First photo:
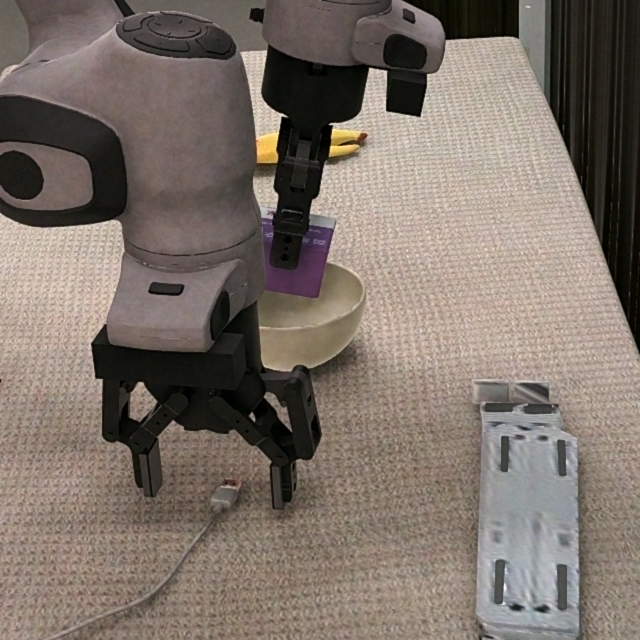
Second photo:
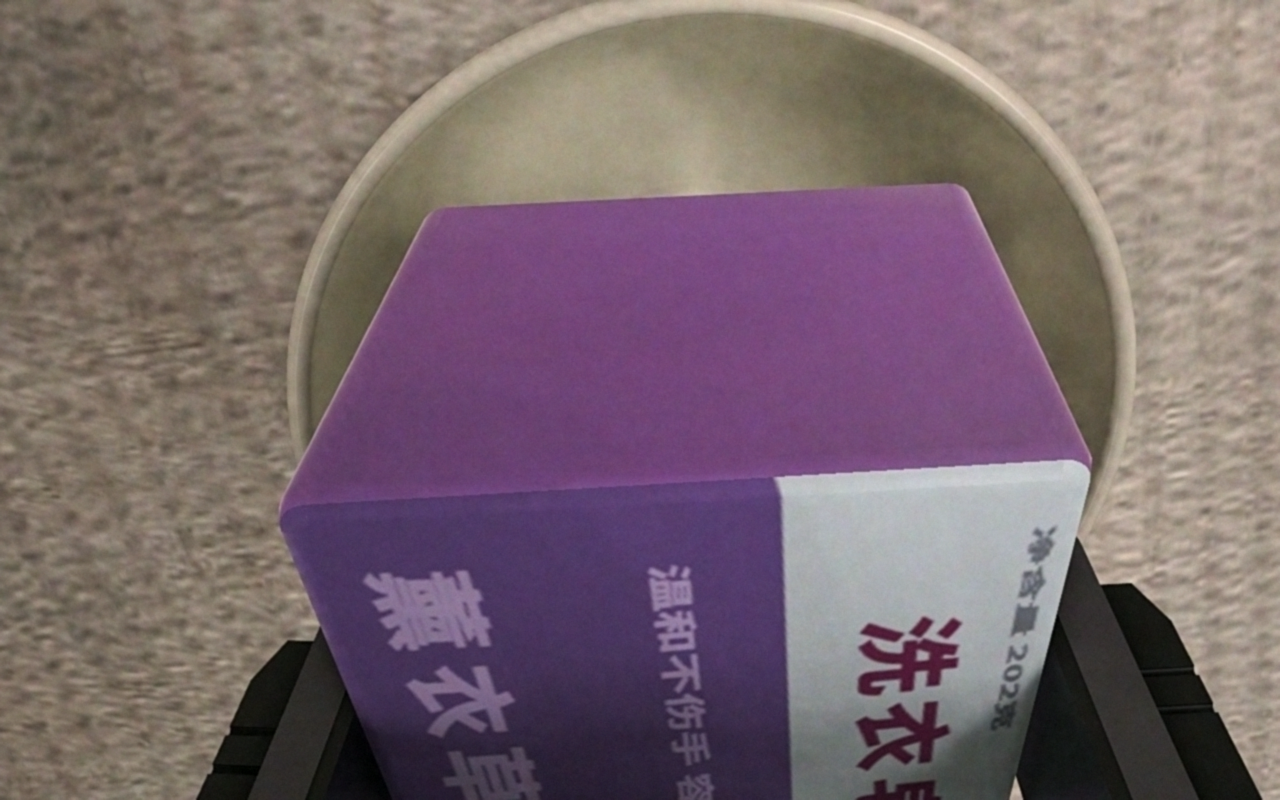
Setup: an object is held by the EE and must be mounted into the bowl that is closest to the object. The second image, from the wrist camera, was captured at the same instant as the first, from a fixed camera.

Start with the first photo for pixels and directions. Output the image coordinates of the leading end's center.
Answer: (277,276)
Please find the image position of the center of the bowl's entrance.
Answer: (288,291)
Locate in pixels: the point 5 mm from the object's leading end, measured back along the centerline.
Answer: (278,270)
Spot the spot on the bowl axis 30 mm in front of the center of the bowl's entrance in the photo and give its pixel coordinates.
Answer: (286,257)
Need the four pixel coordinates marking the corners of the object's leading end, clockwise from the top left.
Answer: (235,252), (324,267), (321,300), (228,285)
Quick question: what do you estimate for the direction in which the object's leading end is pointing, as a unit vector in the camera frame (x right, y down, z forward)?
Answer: [-0.16, 0.87, 0.46]
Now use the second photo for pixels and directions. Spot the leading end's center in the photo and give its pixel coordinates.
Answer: (707,434)
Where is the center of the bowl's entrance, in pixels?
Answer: (711,437)
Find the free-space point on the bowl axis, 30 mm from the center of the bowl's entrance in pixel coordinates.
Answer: (727,554)
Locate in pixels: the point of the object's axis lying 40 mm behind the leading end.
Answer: (745,692)
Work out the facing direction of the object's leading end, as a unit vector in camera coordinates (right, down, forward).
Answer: [-0.04, -0.61, 0.79]
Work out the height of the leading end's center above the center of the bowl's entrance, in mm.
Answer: 14.6 mm
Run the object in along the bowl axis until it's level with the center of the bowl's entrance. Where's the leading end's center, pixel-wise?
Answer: (700,386)
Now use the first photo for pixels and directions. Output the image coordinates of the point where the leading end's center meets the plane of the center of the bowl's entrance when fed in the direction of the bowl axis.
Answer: (278,292)
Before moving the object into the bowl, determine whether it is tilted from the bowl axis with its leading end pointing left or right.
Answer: Left
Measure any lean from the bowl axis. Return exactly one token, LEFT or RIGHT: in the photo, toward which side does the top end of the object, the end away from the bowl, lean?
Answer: RIGHT
